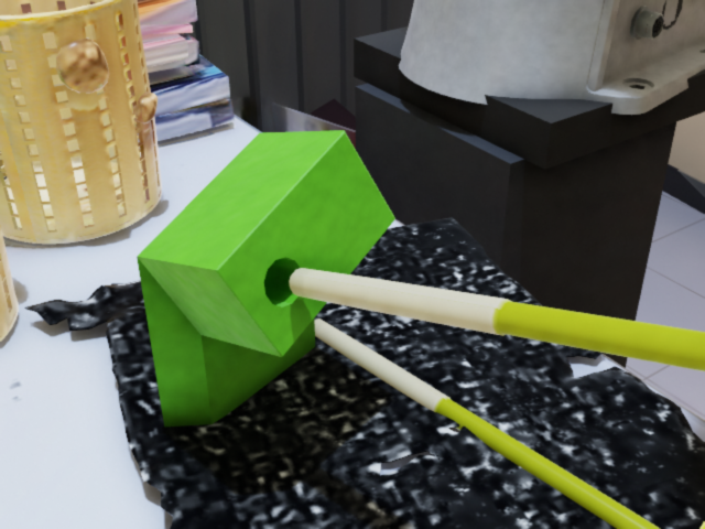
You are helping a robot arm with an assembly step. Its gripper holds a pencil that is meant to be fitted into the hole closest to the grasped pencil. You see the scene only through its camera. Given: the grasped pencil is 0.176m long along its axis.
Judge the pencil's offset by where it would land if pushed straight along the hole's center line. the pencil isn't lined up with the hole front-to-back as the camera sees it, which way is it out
back, away from the camera
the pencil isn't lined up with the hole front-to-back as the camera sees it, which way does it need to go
forward, toward the camera
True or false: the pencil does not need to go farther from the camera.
True
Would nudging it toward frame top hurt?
Yes
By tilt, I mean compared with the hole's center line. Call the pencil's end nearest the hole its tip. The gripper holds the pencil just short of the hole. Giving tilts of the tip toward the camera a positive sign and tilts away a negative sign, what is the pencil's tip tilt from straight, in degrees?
+4.8°
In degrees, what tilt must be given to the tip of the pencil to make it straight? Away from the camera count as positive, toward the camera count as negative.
+4.8°
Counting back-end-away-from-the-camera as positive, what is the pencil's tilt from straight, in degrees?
4.8 degrees
